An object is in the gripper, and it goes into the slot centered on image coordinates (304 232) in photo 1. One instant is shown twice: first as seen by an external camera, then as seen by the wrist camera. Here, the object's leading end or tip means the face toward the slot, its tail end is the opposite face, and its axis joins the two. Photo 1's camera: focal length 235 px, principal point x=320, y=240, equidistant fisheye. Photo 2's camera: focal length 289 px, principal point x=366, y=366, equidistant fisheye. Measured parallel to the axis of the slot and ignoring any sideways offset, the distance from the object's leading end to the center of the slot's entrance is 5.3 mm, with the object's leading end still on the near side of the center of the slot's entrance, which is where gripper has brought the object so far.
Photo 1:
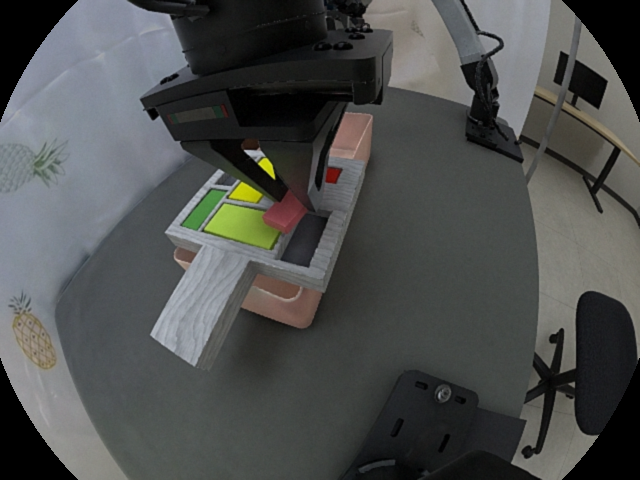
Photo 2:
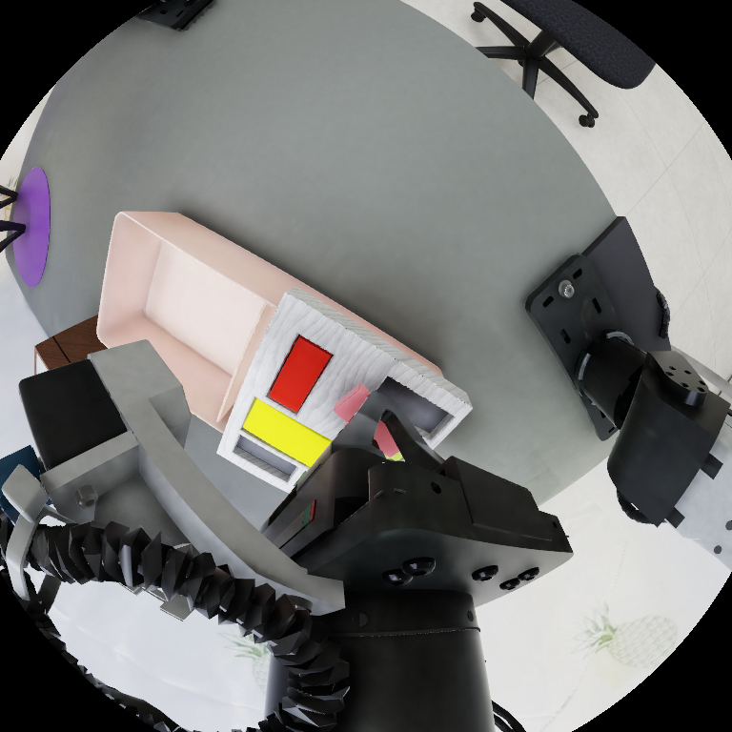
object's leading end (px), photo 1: x=295, y=207
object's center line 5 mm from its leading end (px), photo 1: x=294, y=201
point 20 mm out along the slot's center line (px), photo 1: x=300, y=209
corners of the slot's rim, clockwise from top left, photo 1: x=301, y=204, x=332, y=210, x=308, y=267, x=273, y=258
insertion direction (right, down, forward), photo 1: [0.08, 0.61, 0.79]
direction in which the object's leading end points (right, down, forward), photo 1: [0.09, 0.61, 0.79]
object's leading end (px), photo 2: x=376, y=418
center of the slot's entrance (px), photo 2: x=411, y=411
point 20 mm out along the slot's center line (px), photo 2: x=413, y=434
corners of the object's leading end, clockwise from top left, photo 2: x=334, y=403, x=360, y=381, x=415, y=432, x=389, y=449
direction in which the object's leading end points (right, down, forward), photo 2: [0.07, -0.44, 0.90]
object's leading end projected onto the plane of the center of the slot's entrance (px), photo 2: x=376, y=413
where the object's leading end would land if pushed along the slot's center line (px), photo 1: x=297, y=212
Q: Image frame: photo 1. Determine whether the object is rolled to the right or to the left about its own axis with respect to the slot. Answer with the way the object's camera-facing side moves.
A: left
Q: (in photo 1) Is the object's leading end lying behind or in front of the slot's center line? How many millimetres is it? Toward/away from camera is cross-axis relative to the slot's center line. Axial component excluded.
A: behind, 19 mm
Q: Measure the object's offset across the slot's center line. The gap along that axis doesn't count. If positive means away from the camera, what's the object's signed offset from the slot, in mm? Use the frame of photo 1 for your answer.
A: +19 mm
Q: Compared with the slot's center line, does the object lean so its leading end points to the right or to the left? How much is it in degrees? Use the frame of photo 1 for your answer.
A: right, 1 degree
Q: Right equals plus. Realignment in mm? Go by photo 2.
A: 19 mm
